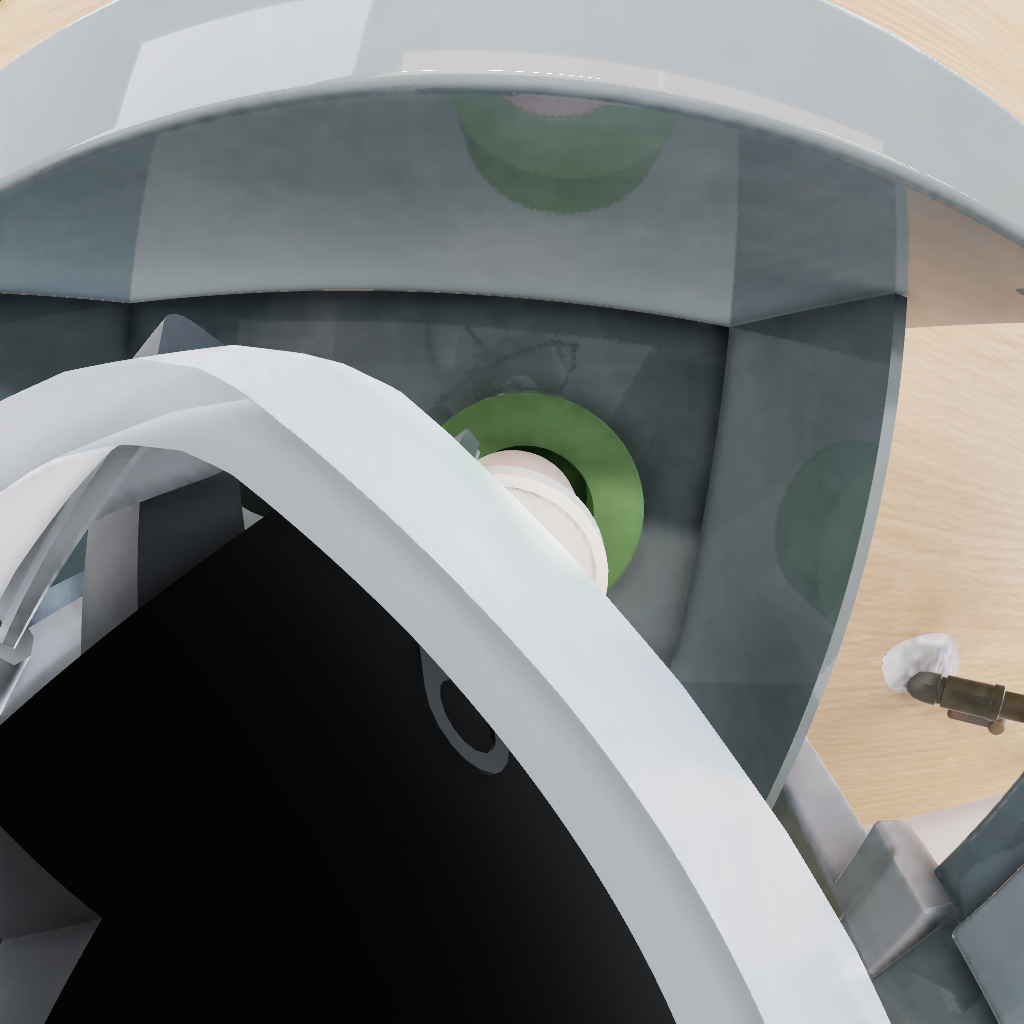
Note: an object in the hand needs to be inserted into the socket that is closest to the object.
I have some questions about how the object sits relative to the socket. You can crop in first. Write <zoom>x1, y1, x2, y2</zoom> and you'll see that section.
<zoom>400, 380, 650, 630</zoom>
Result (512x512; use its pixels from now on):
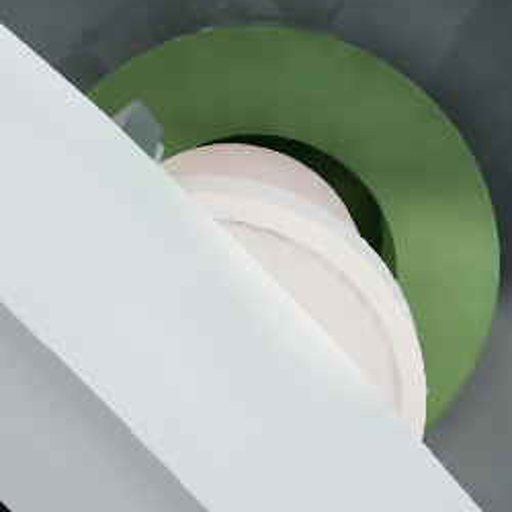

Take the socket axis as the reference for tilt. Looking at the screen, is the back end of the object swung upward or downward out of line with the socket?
downward

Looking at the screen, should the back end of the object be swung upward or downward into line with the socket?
upward

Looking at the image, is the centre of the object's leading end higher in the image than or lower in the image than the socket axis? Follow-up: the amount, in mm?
Higher, 3.2 mm

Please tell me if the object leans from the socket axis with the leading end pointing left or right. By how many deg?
Right, 1.4°

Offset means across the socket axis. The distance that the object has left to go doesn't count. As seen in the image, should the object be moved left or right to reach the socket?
Right

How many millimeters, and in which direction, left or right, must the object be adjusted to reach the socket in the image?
3.6 mm, right

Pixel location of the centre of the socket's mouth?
(255, 275)

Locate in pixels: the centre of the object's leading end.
(232, 271)

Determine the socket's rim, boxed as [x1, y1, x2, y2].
[115, 134, 396, 406]

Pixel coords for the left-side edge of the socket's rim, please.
(114, 273)

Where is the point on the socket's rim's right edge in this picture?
(397, 277)

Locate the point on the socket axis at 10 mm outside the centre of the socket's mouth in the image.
(253, 290)

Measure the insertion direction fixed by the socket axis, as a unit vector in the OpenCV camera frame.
[0.05, -0.25, 0.97]

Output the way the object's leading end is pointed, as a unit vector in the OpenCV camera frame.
[0.08, -0.34, 0.94]

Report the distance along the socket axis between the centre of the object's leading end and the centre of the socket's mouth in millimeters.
Can't tell exactly when looking along the axis: about 0 to 20 mm. A side view would settle it.

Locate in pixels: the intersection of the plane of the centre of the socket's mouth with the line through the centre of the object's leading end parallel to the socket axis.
(235, 257)

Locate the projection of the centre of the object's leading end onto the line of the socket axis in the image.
(254, 289)
